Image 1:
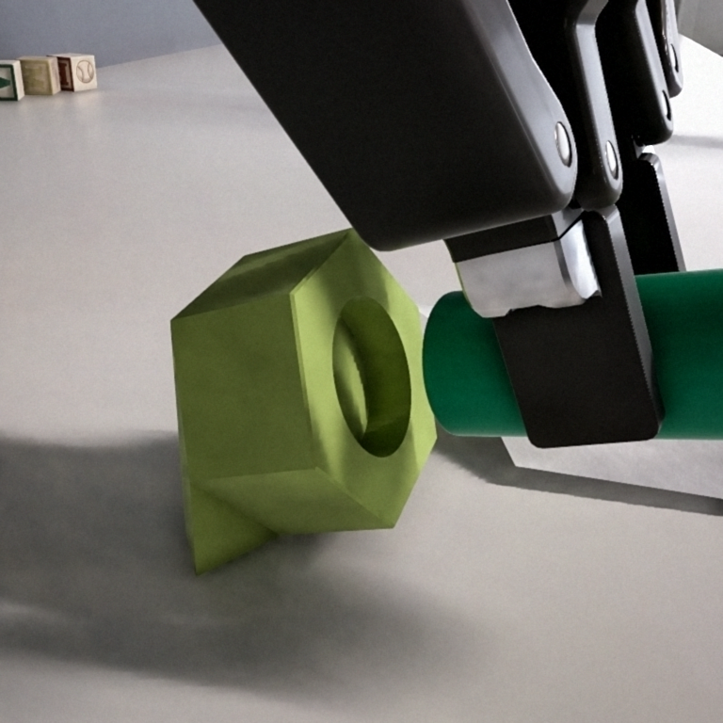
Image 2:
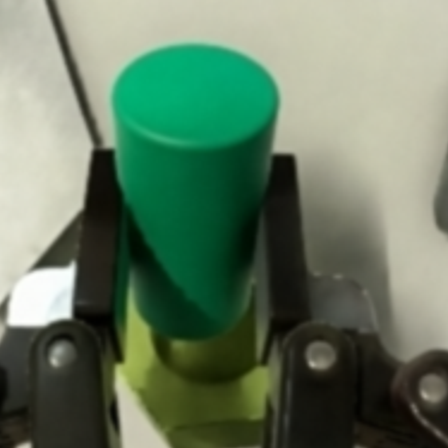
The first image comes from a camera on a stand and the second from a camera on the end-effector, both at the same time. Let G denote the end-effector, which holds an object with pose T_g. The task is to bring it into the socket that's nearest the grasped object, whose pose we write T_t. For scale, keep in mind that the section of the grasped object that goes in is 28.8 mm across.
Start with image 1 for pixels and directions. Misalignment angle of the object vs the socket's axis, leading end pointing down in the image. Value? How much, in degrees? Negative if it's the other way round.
-6
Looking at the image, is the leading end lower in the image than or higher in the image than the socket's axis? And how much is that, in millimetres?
0 mm
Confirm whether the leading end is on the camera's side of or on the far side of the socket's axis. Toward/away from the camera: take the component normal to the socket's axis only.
far side
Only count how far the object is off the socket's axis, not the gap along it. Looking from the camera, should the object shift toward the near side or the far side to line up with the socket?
Near side
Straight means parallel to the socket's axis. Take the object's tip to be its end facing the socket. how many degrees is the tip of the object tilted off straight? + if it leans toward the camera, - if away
-4°
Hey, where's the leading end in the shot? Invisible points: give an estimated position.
(452, 363)
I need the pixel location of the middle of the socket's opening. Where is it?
(375, 375)
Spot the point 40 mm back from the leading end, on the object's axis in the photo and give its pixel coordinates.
(661, 355)
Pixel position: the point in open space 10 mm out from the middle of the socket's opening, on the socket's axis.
(419, 368)
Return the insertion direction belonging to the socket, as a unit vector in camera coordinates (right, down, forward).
[-0.87, 0.15, 0.47]
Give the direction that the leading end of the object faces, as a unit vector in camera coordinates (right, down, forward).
[-0.85, 0.03, 0.53]
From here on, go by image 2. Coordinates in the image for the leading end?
(190, 291)
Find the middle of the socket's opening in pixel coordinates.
(212, 325)
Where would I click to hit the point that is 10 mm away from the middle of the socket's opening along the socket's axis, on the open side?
(209, 307)
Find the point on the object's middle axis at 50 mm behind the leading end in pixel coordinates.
(194, 137)
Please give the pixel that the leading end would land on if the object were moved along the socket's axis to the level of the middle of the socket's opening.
(196, 320)
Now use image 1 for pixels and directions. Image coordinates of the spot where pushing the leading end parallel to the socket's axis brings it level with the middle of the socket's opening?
(385, 374)
